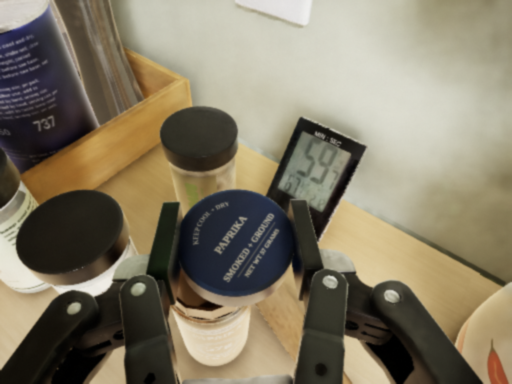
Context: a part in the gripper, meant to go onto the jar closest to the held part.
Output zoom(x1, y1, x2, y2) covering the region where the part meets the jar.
zoom(80, 104, 360, 384)
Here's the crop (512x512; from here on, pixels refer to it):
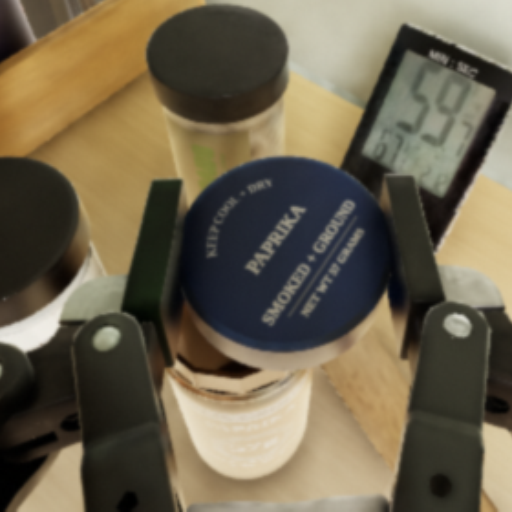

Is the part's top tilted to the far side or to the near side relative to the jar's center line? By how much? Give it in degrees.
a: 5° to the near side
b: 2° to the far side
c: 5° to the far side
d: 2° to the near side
a

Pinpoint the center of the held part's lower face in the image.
(285, 267)

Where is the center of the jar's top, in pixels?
(235, 295)

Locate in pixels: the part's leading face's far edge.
(276, 182)

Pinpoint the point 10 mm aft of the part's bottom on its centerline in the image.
(285, 249)

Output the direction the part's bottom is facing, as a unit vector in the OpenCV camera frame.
[-0.04, 0.57, 0.82]

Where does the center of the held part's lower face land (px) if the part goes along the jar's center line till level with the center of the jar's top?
(285, 293)

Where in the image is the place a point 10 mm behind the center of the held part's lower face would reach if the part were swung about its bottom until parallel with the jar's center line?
(285, 246)
